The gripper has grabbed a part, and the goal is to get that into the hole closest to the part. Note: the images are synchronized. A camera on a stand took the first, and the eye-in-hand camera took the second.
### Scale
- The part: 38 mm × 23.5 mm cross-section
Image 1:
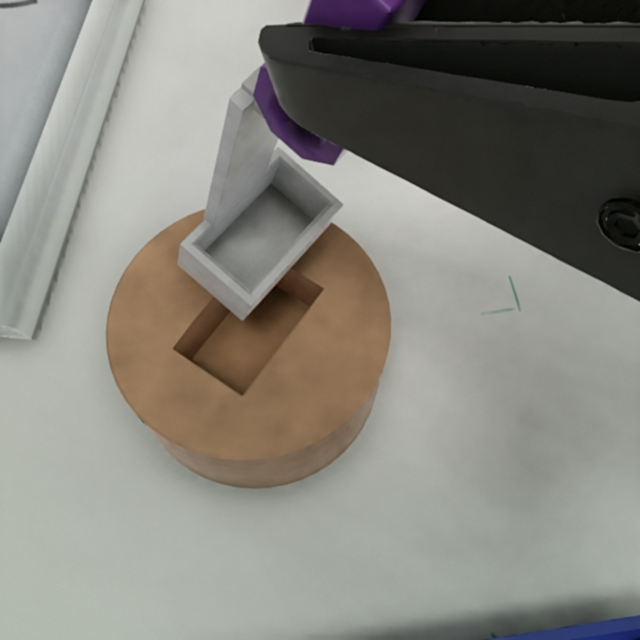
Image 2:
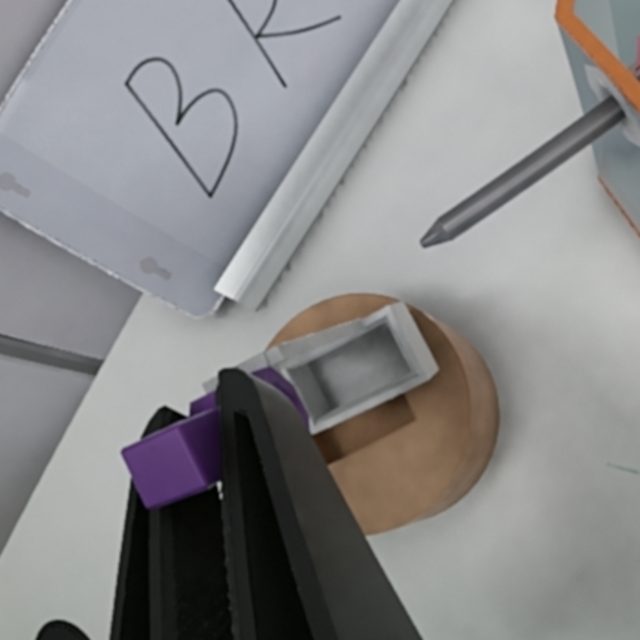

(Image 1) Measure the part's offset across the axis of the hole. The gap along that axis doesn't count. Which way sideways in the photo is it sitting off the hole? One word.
right
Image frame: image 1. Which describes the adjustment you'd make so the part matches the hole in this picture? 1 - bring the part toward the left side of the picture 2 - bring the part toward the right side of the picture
1
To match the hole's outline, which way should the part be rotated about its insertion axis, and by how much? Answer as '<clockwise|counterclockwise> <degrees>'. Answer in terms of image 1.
counterclockwise 3
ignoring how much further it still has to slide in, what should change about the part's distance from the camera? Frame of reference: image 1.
make it closer
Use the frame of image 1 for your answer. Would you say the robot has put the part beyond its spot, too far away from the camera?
Yes
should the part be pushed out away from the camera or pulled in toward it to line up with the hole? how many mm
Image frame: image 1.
pulled in toward the camera, 17 mm
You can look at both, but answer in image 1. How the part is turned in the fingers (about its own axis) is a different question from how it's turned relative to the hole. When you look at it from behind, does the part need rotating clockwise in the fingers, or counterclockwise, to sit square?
counterclockwise
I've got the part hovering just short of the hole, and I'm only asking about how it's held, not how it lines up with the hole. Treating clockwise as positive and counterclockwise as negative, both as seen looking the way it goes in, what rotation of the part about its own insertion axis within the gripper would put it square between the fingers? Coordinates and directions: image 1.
-5°
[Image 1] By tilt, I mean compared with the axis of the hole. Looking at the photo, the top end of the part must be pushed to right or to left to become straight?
left
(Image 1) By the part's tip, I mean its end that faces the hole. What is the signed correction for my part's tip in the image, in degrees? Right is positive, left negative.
11°
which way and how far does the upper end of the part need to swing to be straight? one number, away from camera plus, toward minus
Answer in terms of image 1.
+14°
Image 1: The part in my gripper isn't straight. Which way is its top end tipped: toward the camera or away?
Toward the camera.
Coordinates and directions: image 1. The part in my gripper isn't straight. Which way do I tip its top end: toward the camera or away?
Away from the camera.
